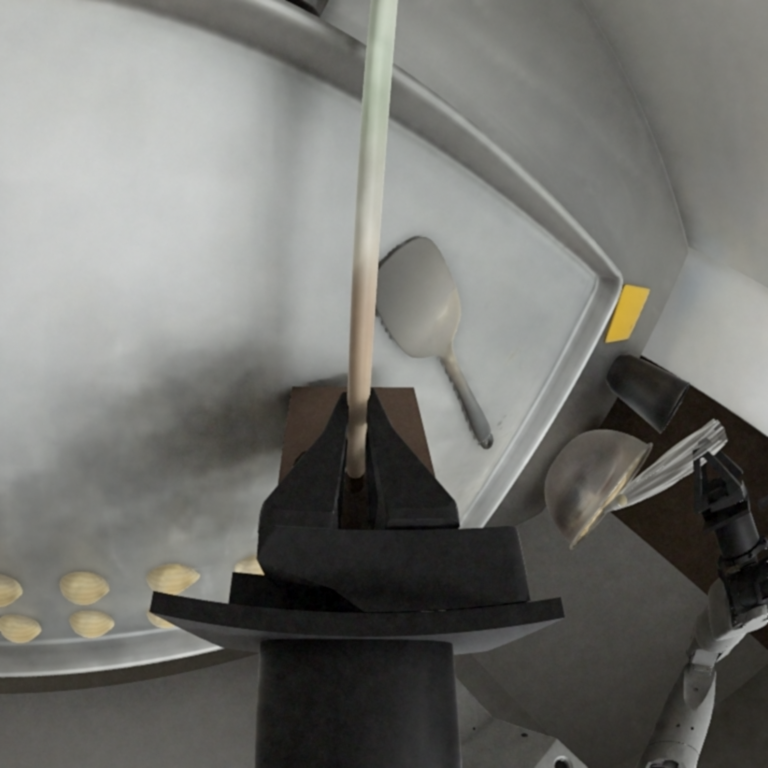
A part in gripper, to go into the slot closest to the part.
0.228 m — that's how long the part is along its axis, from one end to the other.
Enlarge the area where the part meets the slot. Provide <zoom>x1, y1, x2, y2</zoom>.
<zoom>190, 300, 480, 590</zoom>
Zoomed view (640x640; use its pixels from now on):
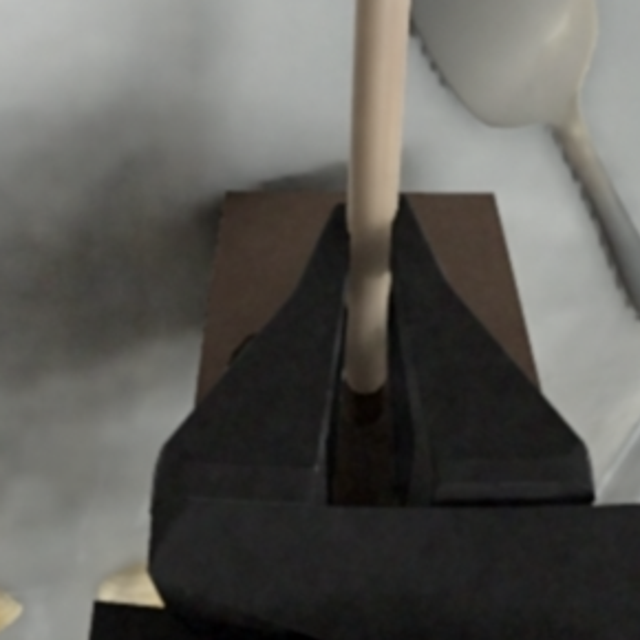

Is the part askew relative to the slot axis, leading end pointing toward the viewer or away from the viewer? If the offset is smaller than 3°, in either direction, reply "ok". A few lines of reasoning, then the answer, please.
If it were straight, the part would be seen about 42° from end-on
It's seen about 50° from end-on
Its tail end leans 50 - 42 = 8° away from the viewer, so its leading end points toward the viewer
So: Toward

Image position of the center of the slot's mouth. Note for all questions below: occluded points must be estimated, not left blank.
(366, 377)

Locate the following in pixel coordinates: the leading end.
(366, 372)

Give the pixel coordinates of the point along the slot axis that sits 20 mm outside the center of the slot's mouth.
(369, 308)

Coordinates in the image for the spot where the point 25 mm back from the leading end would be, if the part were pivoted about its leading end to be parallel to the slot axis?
(369, 283)

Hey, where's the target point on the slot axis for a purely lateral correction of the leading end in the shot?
(366, 373)

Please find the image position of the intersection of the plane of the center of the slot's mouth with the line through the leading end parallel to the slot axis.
(365, 376)
